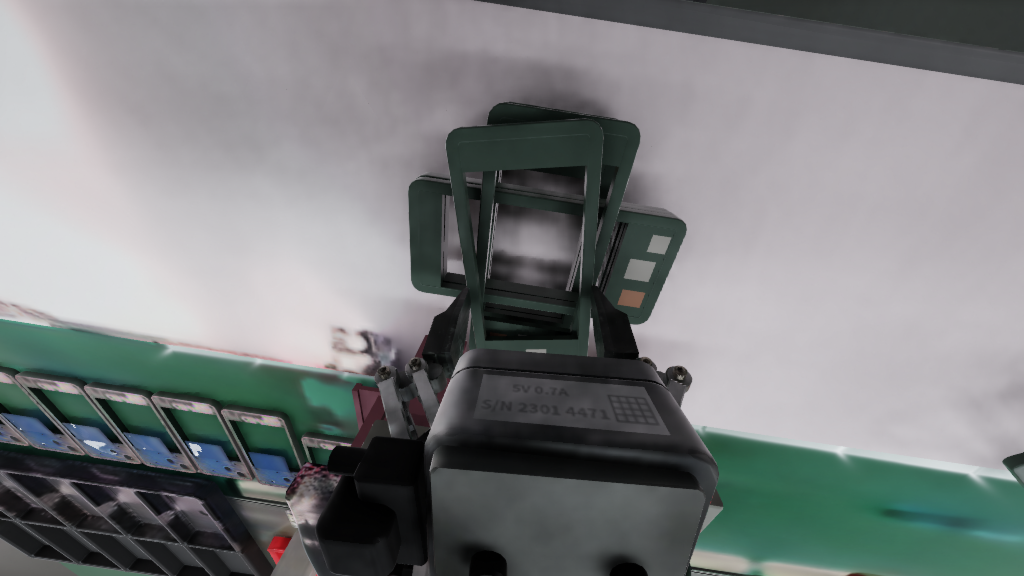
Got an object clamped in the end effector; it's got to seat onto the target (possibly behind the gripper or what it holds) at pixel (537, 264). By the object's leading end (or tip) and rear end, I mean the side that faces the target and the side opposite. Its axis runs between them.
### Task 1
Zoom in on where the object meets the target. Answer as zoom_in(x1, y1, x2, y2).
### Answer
zoom_in(300, 40, 760, 500)
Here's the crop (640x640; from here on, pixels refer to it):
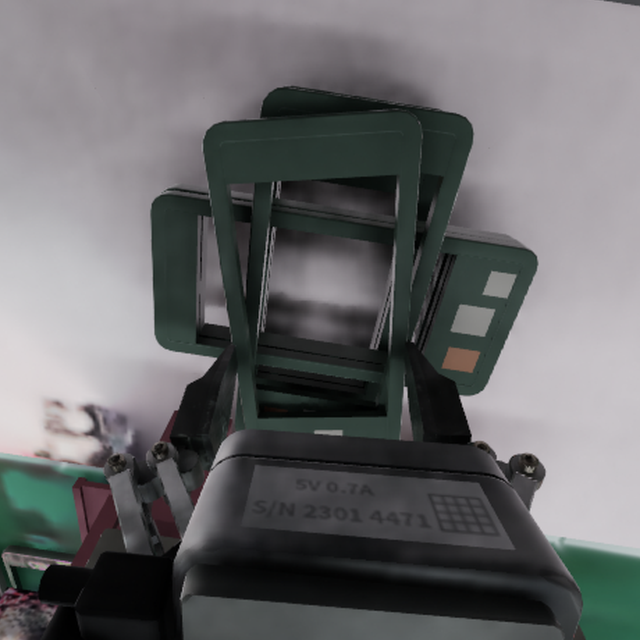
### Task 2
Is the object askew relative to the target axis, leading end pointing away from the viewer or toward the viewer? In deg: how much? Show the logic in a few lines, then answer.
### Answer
Leading end at x=318, y=323
10 mm back along its center line: x=317, y=334
If it were straight, that would be at x=317, y=334
The difference has a component of 0.1 px toward the viewer
At about 2.06 px/mm, that's 0.1 / 2.06 = 0.0 mm
Its rear end leans asin(0.0 / 10) = 0° that way
Answer: 0°
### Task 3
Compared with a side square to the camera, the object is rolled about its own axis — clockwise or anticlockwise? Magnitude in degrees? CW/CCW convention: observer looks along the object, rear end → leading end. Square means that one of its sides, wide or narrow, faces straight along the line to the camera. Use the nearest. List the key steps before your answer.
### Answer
Across its leading end, its midline runs from x=232, y=326 to x=406, y=320
Square to the camera, that would run from x=232, y=321 to x=405, y=325
So it's rolled about 3° anticlockwise
Answer: 3° anticlockwise
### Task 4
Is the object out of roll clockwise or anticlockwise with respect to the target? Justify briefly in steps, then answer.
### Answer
Across its leading end, its midline runs from x=232, y=326 to x=406, y=320
Matched to the target, that would run from x=232, y=311 to x=403, y=335
So it's rolled about 11° anticlockwise
Answer: anticlockwise
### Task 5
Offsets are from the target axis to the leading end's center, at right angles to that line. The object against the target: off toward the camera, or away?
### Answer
away
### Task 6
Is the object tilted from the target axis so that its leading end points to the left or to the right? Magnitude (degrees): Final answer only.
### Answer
1° left
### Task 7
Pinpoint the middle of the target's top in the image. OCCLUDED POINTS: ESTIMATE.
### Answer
x=330, y=312
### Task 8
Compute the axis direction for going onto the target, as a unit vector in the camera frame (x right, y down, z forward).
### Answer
[0.08, -0.50, 0.86]
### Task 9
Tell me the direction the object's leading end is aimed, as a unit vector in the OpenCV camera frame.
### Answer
[0.06, -0.50, 0.86]
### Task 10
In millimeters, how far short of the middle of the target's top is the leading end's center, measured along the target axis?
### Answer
1.1 mm
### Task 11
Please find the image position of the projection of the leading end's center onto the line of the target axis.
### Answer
x=330, y=313
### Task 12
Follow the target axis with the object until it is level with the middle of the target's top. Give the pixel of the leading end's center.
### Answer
x=318, y=322
